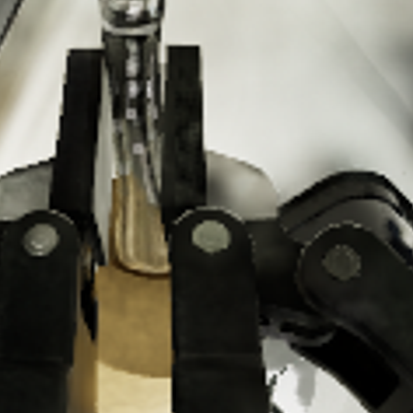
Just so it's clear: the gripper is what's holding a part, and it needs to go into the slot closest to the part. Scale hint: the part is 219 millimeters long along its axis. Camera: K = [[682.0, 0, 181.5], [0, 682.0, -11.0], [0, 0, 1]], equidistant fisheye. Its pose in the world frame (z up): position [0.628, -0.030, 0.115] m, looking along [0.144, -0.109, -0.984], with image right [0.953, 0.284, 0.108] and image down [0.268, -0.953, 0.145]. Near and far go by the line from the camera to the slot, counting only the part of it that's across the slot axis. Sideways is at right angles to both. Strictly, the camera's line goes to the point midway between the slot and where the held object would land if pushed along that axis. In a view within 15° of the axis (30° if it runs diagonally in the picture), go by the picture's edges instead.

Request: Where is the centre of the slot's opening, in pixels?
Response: (146, 268)

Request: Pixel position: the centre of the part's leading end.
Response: (157, 270)

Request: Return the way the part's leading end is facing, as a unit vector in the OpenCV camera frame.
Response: [0.02, 0.74, 0.67]

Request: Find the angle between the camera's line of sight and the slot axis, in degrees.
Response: 36.1°

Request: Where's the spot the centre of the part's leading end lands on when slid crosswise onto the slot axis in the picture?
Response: (148, 265)

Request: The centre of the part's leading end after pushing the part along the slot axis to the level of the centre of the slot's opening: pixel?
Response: (156, 273)

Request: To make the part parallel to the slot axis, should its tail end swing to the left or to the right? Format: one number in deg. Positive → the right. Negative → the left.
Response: +13.8

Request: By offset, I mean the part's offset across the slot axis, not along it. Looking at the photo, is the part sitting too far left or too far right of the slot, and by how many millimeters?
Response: Too far right, 3.4 mm

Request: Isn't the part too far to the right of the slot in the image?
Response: Yes

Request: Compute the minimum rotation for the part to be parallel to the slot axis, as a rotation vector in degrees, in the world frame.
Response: [-10, 8, -17]

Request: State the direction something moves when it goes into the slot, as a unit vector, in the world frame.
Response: [0.00, -0.90, -0.43]

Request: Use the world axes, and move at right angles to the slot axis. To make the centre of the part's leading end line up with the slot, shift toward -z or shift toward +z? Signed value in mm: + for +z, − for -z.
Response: -1.1

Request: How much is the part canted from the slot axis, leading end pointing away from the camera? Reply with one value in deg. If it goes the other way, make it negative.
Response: +16.1
